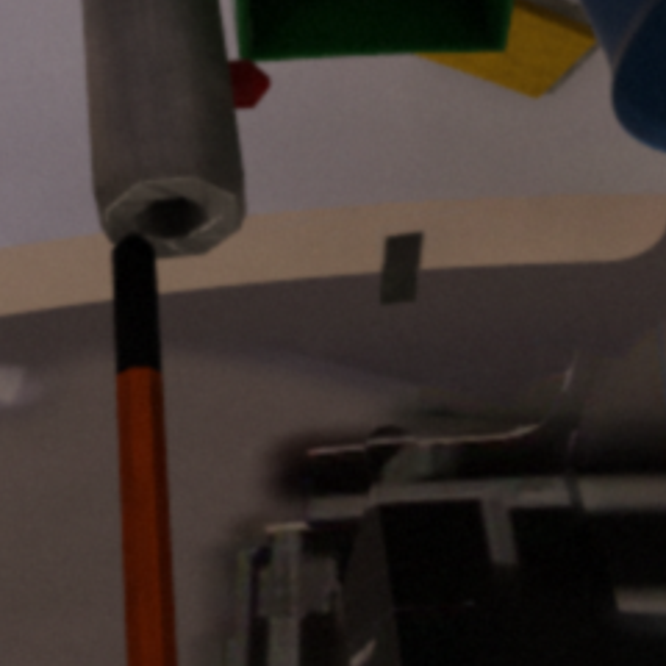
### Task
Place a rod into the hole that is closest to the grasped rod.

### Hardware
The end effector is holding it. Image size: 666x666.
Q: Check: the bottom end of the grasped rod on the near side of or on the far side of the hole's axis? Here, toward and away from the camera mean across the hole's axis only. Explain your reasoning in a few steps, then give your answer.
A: Leading end at (132, 241), hole at (172, 220)
Gap along the axis ≈ 1.0 mm
Pushed straight in, it lands at (132, 236)
Its miss has a component of 12.9 px to the far side
Scale that way ≈ 3.7 px/mm
Offset = 12.9 / 3.7 = 3.5 mm
Answer: Far side
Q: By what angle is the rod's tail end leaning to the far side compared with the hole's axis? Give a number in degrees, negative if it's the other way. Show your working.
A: If it were straight, the rod would be seen about 52° from end-on
It's seen about 51° from end-on
Its tail end leans 52 - 51 = 1° to the near side, so its leading end points to the far side
Answer: -1
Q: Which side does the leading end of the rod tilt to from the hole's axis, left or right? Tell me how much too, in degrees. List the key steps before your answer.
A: Leading end at (132, 241)
50 mm back along its center line: (144, 506)
If it were straight, that would be at (153, 508)
The difference has a component of 8.5 px left
At about 6.85 px/mm, that's 8.5 / 6.85 = 1.2 mm
Its tail end leans asin(1.2 / 50) = 1° that way, so its leading end points right
Answer: Right, 1°
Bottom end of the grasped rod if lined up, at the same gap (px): (173, 225)
